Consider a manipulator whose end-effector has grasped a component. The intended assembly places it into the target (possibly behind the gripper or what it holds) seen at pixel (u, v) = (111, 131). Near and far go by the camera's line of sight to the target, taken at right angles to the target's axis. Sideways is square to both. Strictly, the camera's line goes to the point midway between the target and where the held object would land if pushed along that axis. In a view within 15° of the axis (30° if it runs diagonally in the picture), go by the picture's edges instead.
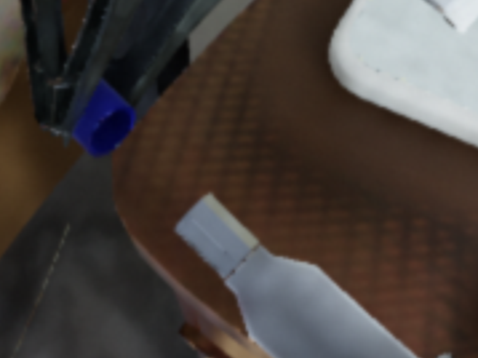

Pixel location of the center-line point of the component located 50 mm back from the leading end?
(330, 342)

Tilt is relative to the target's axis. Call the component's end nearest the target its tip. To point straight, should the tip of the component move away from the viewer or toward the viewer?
away

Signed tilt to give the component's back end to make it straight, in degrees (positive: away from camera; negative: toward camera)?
-13°

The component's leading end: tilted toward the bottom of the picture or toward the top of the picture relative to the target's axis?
Up

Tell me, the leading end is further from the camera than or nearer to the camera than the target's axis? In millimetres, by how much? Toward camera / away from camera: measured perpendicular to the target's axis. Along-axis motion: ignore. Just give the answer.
Further, 0.2 mm

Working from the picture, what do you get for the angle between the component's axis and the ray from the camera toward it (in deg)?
84°

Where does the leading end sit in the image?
(192, 211)

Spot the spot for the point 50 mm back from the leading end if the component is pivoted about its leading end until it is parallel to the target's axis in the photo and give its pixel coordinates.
(337, 339)

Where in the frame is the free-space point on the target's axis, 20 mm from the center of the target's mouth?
(156, 176)

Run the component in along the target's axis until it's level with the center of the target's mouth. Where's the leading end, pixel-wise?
(111, 132)

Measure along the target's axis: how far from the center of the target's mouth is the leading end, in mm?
34.2 mm
